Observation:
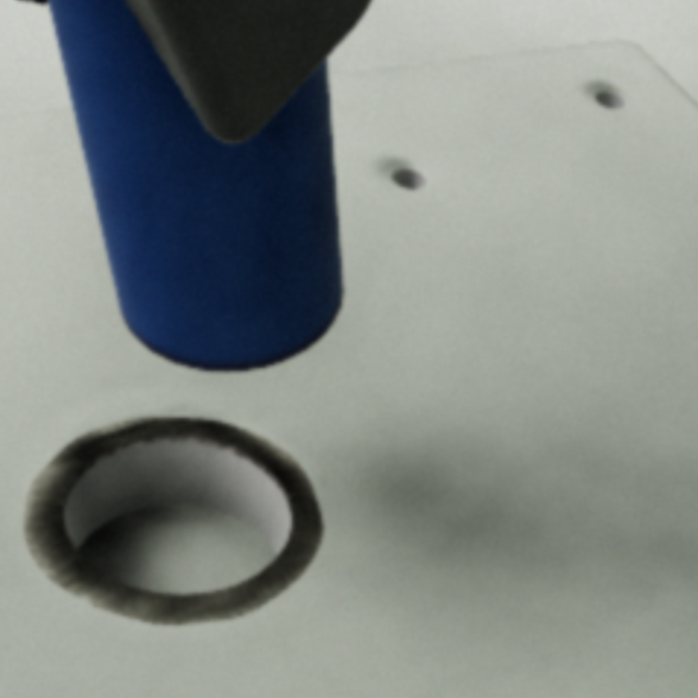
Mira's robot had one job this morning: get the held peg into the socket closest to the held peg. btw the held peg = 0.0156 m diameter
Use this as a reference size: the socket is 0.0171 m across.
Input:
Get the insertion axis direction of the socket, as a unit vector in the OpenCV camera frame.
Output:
[-0.21, 0.64, 0.74]
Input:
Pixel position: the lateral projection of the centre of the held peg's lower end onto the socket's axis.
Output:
(181, 322)
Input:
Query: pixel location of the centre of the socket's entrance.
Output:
(179, 511)
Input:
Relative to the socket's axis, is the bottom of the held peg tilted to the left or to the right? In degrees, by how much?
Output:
8° right
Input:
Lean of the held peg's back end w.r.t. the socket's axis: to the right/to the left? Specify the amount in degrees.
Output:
8° left
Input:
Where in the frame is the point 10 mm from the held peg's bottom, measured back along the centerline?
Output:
(216, 185)
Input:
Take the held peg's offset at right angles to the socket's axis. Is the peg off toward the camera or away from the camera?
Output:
away from the camera
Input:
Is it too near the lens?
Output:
No
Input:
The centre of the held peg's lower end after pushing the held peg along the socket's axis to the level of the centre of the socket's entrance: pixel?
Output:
(225, 483)
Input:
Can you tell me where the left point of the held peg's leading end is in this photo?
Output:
(119, 297)
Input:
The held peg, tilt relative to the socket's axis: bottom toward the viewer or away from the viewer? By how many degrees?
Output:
6° away
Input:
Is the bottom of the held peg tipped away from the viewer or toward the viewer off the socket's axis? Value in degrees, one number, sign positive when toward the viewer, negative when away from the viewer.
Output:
-6
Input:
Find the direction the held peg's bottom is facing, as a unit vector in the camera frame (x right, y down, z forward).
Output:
[-0.09, 0.55, 0.83]
